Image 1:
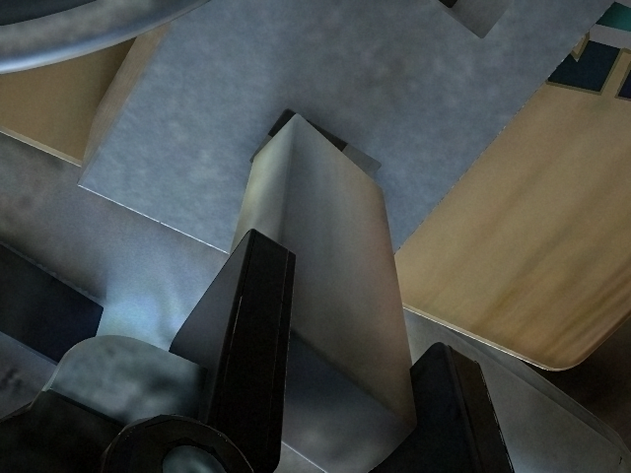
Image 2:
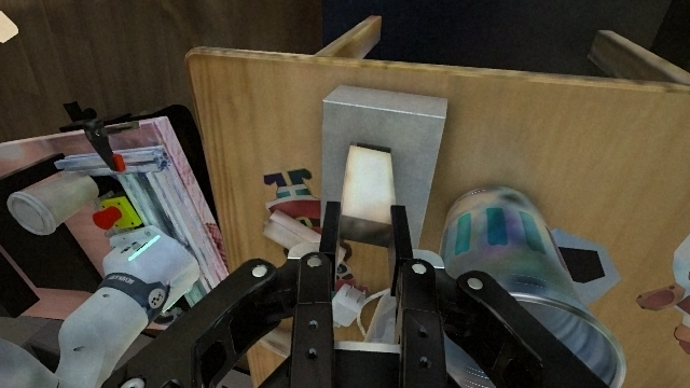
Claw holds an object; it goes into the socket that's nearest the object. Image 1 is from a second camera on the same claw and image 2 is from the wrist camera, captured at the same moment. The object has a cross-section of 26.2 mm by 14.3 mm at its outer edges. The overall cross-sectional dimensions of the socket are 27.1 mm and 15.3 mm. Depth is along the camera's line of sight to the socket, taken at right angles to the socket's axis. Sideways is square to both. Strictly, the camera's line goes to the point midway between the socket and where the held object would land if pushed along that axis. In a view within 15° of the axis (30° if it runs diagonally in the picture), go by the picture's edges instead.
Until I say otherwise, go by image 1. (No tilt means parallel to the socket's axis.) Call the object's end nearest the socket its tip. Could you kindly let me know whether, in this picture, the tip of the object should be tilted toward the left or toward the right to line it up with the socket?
The tip should be tilted toward the left.

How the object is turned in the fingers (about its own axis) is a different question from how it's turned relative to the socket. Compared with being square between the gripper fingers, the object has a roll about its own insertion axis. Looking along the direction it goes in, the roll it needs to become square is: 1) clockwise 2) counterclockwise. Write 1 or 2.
2

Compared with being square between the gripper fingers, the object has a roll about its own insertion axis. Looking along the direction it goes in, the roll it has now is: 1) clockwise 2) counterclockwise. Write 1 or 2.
1

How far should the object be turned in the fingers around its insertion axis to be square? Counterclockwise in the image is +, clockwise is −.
9°

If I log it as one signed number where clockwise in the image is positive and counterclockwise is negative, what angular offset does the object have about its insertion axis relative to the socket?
8°

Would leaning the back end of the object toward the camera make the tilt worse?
Yes

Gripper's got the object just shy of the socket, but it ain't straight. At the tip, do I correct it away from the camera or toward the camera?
Toward

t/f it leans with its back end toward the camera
true
